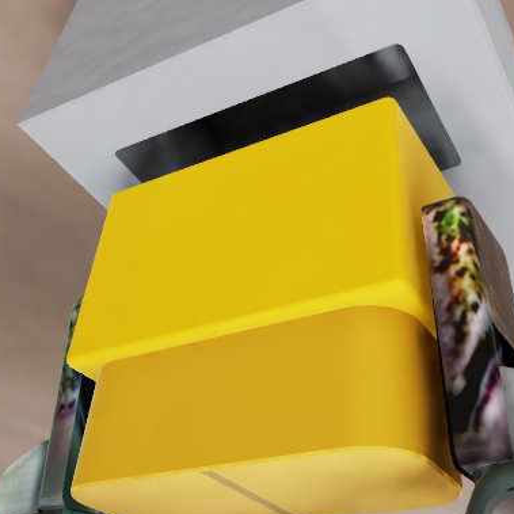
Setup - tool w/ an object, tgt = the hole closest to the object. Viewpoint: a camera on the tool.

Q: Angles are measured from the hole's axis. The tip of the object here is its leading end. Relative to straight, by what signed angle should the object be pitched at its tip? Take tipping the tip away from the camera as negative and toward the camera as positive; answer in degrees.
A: -4°
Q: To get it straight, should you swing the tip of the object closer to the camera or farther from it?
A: farther
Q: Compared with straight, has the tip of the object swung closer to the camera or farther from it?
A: closer
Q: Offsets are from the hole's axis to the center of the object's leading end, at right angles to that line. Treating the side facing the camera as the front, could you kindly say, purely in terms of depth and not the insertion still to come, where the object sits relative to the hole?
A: Behind it
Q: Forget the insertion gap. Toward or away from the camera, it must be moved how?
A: Toward the camera
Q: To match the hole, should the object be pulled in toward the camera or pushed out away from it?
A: Pulled in
